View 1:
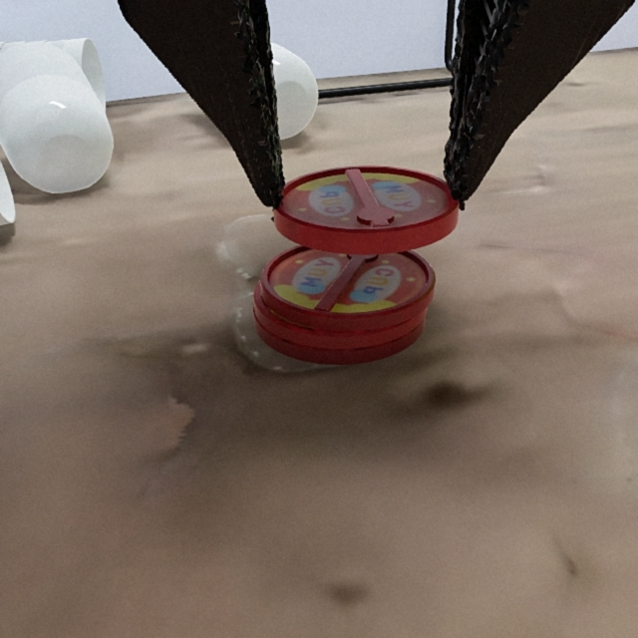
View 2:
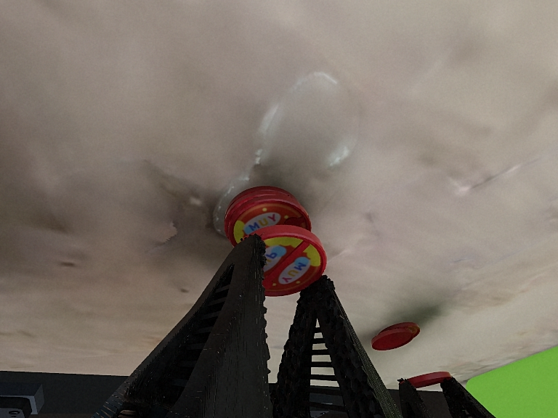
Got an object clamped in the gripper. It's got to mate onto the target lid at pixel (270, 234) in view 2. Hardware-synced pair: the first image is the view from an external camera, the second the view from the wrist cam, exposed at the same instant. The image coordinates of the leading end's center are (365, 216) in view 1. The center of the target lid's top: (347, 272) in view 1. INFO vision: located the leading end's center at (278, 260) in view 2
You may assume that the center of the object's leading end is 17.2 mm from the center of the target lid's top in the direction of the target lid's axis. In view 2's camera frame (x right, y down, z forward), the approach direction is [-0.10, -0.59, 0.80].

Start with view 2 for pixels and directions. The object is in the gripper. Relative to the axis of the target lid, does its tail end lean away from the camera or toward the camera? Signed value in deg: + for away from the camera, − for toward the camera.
-0.9

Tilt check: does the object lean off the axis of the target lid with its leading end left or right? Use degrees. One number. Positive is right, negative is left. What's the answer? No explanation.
-0.1

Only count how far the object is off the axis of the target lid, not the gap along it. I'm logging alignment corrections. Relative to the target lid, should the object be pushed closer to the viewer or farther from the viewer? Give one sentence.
It should be pushed closer to the viewer.

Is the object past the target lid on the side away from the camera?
Yes
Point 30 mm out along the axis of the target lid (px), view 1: (347, 171)
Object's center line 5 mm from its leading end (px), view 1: (365, 199)
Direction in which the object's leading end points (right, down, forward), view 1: [0.03, 0.87, 0.50]
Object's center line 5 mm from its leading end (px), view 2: (279, 267)
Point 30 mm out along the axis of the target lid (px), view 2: (274, 276)
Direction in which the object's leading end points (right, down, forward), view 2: [-0.10, -0.58, 0.81]
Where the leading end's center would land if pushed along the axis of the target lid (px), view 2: (276, 238)
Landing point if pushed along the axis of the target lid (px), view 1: (364, 272)
